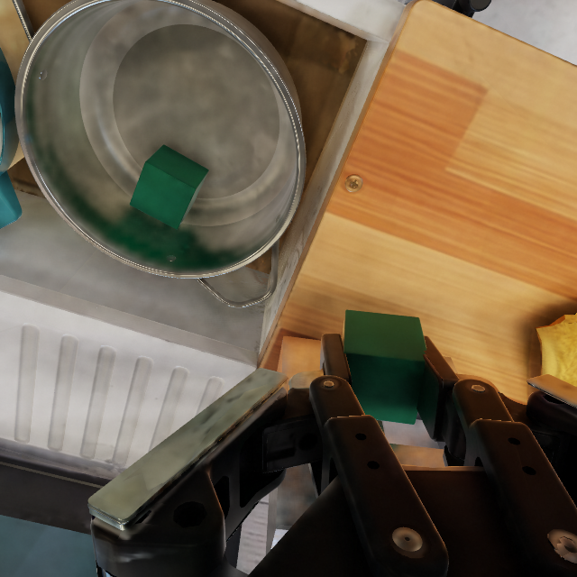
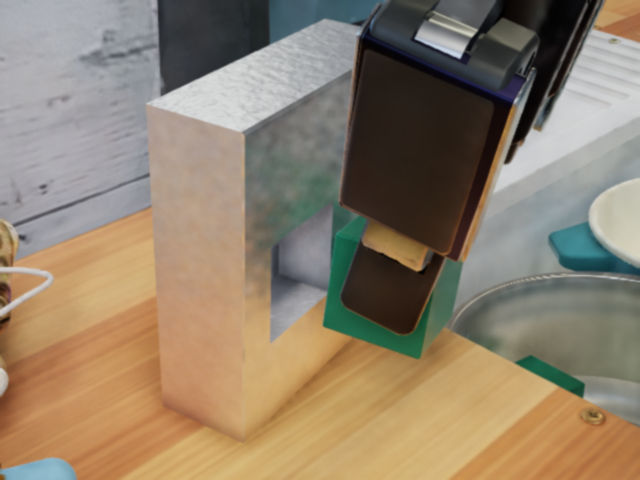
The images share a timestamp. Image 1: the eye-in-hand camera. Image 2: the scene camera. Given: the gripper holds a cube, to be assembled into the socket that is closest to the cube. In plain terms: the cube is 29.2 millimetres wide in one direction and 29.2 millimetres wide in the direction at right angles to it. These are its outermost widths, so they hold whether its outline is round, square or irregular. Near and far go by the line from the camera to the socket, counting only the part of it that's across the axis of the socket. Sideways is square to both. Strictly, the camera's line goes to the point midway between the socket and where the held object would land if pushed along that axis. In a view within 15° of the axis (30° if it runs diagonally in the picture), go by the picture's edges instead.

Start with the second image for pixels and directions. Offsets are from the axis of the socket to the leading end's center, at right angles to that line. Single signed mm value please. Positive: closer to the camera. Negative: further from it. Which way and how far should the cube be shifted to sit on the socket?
18
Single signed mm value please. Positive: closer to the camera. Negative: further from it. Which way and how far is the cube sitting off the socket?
-18
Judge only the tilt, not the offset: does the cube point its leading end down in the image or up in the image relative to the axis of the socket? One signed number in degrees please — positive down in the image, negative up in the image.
+2
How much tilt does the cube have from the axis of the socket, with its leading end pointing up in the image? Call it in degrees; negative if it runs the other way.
-2
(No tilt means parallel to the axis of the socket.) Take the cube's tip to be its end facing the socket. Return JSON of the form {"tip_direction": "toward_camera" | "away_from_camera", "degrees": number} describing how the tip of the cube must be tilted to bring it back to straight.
{"tip_direction": "away_from_camera", "degrees": 6}
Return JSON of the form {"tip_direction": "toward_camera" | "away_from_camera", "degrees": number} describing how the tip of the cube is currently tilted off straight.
{"tip_direction": "toward_camera", "degrees": 6}
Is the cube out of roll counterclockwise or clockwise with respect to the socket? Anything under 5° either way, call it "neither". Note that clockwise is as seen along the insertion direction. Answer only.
clockwise
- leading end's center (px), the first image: [373, 393]
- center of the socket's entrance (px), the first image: [417, 415]
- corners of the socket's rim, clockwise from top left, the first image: [374, 384], [443, 392], [466, 452], [386, 442]
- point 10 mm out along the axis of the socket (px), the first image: [424, 397]
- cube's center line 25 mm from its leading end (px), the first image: [382, 342]
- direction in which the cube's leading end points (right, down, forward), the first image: [-0.04, 0.88, 0.48]
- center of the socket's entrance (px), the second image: [302, 271]
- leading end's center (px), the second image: [349, 262]
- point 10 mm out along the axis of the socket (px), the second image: [333, 282]
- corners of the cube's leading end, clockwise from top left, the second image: [335, 232], [375, 200], [361, 288], [321, 327]
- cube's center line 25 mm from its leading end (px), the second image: [431, 288]
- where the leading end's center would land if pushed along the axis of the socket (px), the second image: [335, 257]
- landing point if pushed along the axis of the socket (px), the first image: [370, 401]
